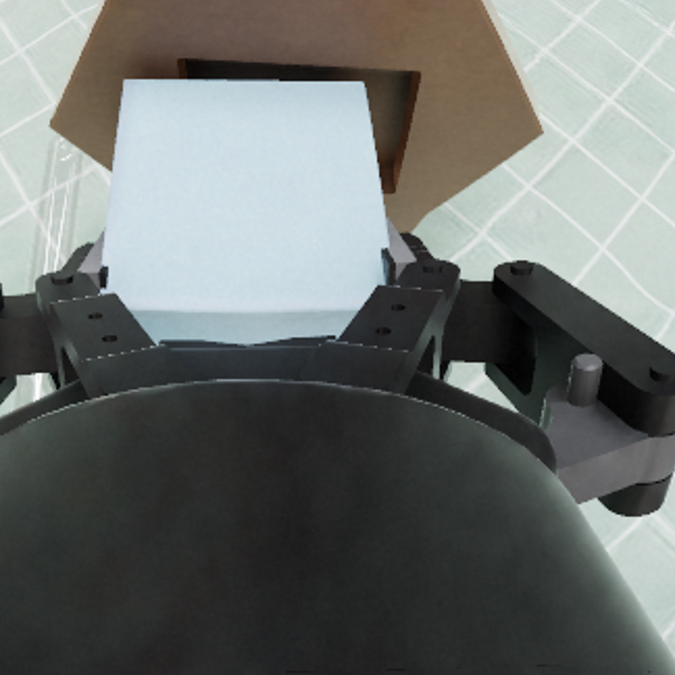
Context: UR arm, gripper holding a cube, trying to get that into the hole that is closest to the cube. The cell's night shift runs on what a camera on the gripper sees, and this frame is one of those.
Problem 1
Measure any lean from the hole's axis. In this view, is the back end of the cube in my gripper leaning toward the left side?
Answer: No

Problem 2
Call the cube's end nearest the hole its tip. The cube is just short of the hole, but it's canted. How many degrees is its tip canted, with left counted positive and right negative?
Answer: +5°

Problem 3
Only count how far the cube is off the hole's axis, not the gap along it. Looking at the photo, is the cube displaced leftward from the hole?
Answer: Yes

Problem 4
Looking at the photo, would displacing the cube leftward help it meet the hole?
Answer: No

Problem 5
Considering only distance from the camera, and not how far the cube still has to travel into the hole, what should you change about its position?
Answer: Move it closer to the camera

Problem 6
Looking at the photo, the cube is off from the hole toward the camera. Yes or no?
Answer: No

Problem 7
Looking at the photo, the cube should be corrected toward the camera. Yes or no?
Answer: Yes

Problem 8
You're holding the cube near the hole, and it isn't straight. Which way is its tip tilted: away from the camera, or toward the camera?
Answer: away

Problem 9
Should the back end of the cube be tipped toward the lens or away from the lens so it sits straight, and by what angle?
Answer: Away from the lens, 3°

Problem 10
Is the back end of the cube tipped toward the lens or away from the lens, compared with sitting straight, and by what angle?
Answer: Toward the lens, 3°
